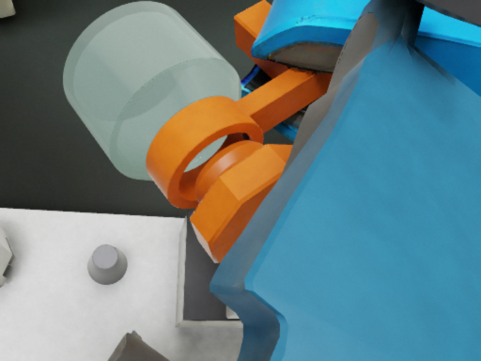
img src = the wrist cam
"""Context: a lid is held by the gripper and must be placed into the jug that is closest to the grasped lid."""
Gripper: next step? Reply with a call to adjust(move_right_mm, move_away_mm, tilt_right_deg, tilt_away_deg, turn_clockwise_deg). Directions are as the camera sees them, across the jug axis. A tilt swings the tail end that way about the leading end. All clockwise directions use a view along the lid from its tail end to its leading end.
adjust(-2.1, -4.7, 0, 0, 0)
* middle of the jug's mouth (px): (217, 168)
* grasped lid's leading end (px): (227, 169)
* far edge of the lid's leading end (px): (238, 183)
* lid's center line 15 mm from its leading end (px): (253, 200)
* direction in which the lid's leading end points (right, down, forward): [-0.59, -0.69, 0.43]
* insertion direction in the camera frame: [-0.59, -0.68, 0.43]
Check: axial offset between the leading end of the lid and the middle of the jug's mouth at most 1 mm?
yes
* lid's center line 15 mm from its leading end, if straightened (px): (253, 199)
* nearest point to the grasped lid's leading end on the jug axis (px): (218, 169)
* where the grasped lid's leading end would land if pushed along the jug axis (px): (226, 168)
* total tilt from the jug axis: 0°
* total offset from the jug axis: 5.1 mm
